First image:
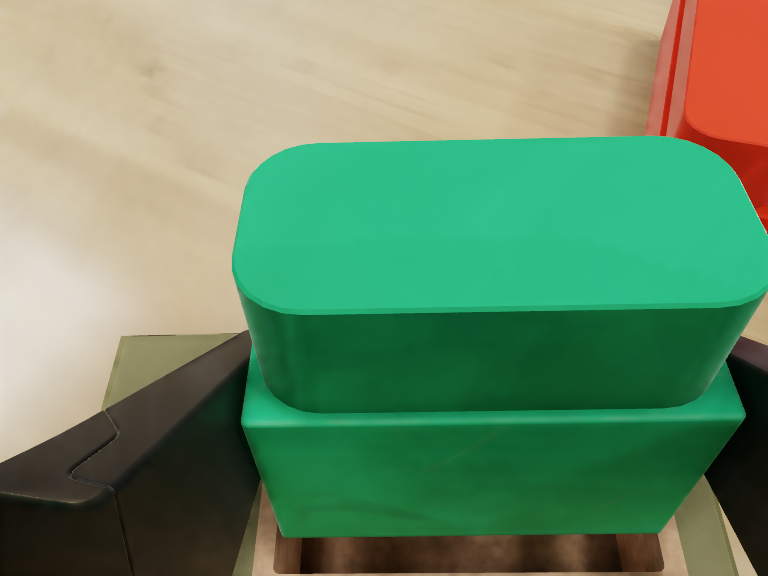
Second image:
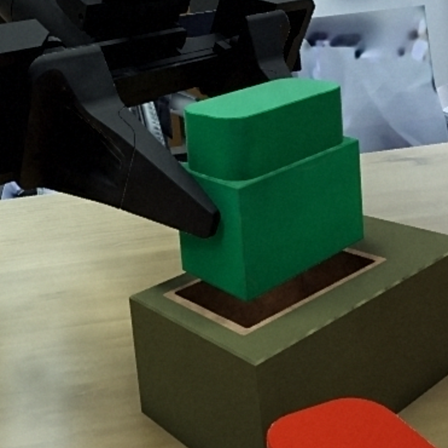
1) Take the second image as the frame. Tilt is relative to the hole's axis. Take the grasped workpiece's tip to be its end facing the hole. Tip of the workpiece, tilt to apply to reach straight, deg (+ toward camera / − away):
3.9°

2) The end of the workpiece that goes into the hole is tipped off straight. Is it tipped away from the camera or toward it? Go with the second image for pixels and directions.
away

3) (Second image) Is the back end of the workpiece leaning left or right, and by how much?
Right, 1.6°

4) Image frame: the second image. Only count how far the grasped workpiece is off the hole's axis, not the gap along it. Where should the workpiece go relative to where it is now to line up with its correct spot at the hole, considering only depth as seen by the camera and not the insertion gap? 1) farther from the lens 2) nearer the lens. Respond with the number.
1

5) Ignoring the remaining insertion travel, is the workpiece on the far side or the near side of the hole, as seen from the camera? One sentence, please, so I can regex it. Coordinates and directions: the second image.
It is on the near side.

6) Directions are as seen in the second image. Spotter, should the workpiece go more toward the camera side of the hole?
No
